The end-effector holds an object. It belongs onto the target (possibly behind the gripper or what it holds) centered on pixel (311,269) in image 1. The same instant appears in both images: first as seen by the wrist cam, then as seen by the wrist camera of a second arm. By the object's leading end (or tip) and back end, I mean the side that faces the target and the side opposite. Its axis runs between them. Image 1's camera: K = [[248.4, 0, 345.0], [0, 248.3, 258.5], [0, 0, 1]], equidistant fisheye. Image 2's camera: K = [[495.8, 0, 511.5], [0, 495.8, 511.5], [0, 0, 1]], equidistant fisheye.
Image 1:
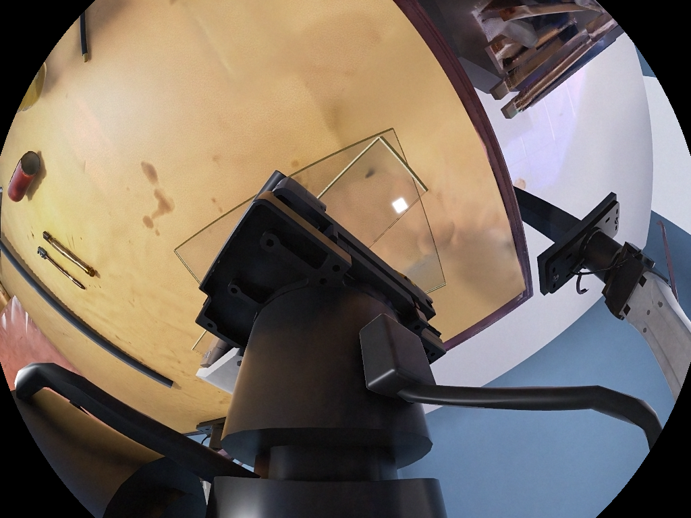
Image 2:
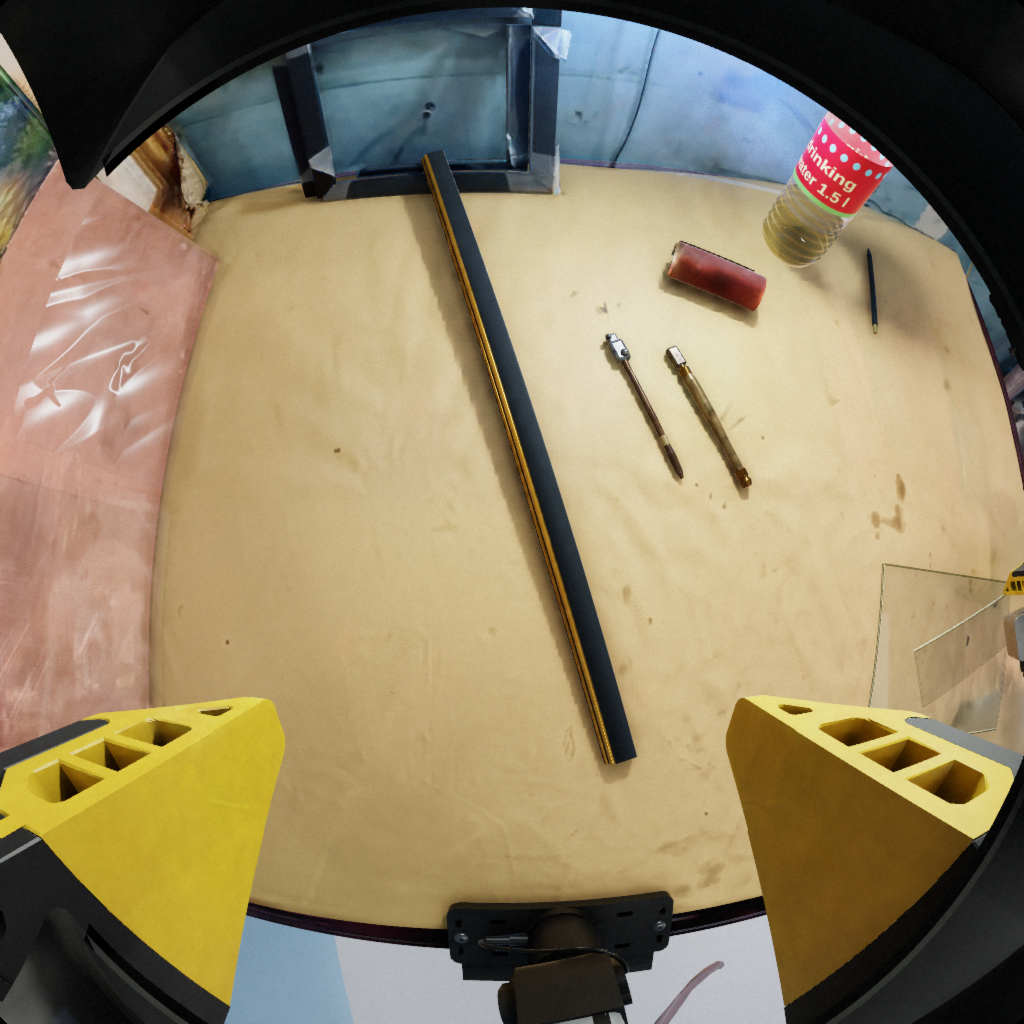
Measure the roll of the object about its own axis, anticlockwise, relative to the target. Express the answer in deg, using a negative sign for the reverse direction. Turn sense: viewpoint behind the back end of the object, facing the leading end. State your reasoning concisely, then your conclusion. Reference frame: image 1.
Across its leading end, its midline runs from (254, 267) to (309, 307)
Matched to the target, that would run from (263, 260) to (300, 313)
So it's rolled about 20° anticlockwise
So: 20
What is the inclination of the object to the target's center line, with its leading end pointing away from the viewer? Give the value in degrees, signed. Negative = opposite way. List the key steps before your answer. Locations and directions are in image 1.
If it were straight, the object would be seen about 37° from end-on
It's seen about 34° from end-on
Its back end leans 37 - 34 = 3° toward the viewer, so its leading end points away from the viewer
So: 3
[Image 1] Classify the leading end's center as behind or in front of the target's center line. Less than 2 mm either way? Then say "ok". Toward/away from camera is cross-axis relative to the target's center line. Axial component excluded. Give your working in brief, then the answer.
Image 1: leading end at (282, 288), target at (311, 269)
Image 2: leading end at (988, 633), target at (951, 656)
Let g be the gap along the axis, d the offset away from image 1's camera, and s the offset to the right in image 1
s ≈ -22.4 mm
In image 1 it looks 17.1 mm out along the axis: 0.53 g + 0.85 d + 0.07 s = 17.1
In image 2 it looks 40.6 mm out along the axis: 0.77 g - 0.37 d + 0.51 s = 40.6
Solving: g = 60.1 mm, d = -15.5 mm
So: In front
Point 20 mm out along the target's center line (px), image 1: (310, 280)
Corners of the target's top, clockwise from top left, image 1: (172, 249), (393, 126), (446, 284), (265, 354)
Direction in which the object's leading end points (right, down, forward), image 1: [-0.09, -0.44, 0.90]
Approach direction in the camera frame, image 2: [0.00, 0.18, 0.98]
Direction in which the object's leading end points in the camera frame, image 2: [-0.04, 0.23, 0.97]
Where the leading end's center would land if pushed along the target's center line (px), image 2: (949, 633)
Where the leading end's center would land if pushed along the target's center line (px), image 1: (291, 252)
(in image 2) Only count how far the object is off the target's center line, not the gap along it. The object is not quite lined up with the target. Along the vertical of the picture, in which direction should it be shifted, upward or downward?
Downward
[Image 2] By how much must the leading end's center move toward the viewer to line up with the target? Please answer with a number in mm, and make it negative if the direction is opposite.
-8.3
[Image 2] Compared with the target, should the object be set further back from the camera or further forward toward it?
Further back
